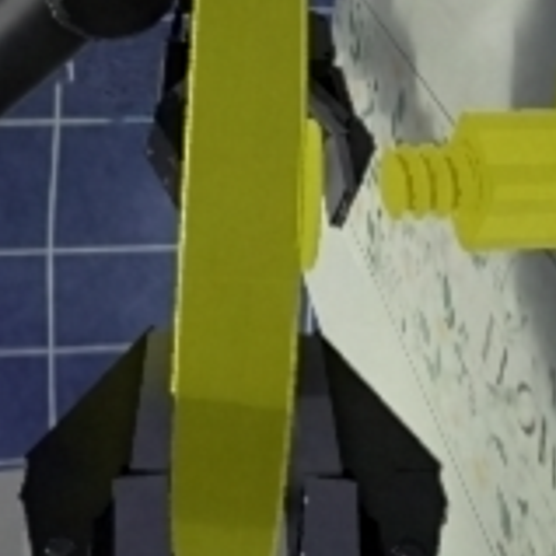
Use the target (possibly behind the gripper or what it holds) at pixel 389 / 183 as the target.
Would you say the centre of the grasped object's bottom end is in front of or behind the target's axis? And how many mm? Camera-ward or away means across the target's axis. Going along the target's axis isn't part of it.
Can't tell exactly from this view: somewhere between 8.0 mm in front and 5.0 mm behind. A closer look or another angle would help.
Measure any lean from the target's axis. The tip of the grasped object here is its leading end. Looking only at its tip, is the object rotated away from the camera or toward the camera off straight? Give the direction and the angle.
Toward the camera, 7.0°
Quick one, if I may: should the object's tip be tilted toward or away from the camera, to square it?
Away
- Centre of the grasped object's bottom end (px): [314, 194]
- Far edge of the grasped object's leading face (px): [306, 195]
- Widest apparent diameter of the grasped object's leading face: 151 px
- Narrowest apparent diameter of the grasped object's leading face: 17 px
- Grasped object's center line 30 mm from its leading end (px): [205, 190]
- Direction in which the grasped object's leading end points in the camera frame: [1.00, 0.05, 0.07]
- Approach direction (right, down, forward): [0.98, 0.01, 0.20]
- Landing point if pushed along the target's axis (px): [395, 192]
